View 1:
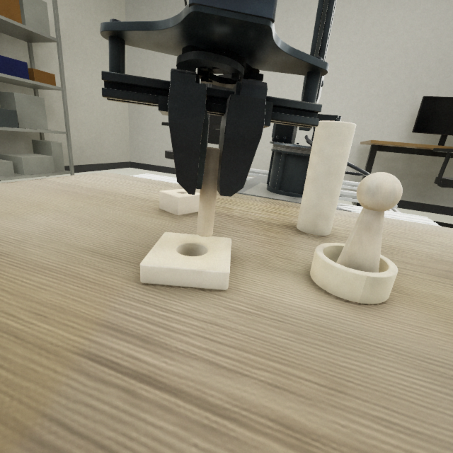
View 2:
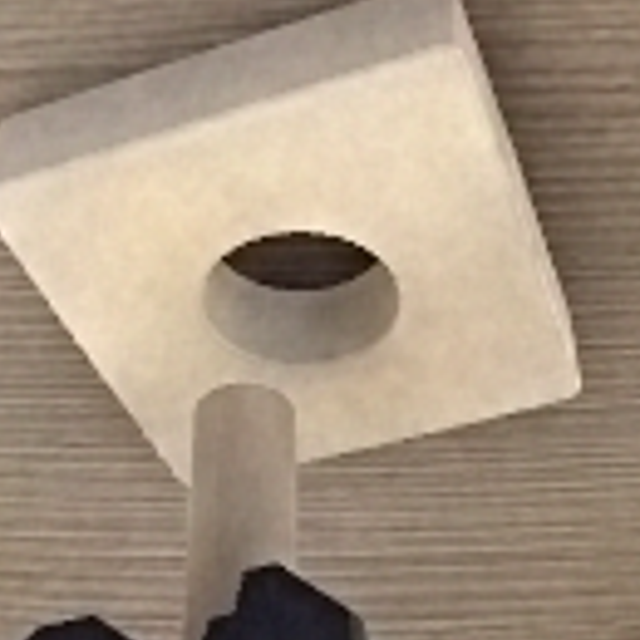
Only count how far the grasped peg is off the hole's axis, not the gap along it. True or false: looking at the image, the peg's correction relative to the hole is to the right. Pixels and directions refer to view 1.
False
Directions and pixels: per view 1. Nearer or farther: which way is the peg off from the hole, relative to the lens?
Farther
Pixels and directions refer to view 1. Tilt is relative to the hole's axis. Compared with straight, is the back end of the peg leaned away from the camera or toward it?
Away from the camera
